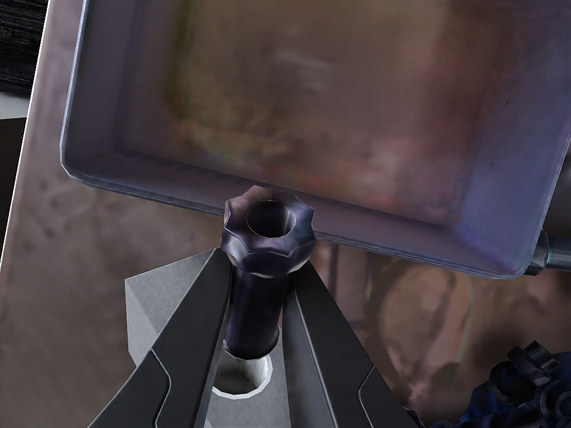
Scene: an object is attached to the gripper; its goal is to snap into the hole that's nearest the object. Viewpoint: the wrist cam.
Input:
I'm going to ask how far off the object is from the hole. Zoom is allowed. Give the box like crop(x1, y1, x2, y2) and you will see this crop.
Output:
crop(70, 98, 400, 428)
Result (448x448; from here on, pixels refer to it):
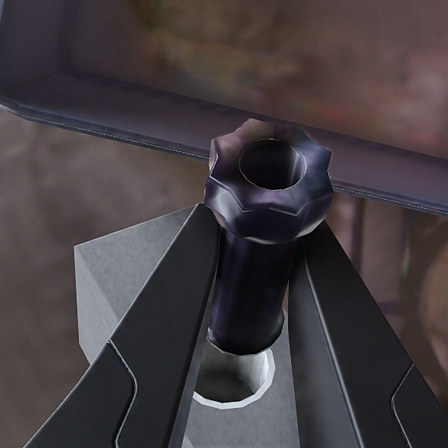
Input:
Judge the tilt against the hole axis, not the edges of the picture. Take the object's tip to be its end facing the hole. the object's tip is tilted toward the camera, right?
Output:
no
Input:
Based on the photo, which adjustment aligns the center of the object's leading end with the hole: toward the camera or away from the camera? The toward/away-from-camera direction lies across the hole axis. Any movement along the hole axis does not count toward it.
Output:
away
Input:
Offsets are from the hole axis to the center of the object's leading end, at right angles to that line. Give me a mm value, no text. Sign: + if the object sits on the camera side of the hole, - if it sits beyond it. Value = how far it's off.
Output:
2
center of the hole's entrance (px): [225, 363]
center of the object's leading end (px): [241, 320]
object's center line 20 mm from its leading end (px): [253, 261]
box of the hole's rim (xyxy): [180, 327, 269, 403]
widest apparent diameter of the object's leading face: 84 px
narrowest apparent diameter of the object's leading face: 73 px
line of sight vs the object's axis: 30°
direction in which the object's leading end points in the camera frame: [-0.15, 0.66, 0.74]
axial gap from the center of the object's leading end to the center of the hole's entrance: 0.018 m
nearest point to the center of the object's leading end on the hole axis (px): [233, 308]
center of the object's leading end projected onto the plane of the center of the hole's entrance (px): [232, 375]
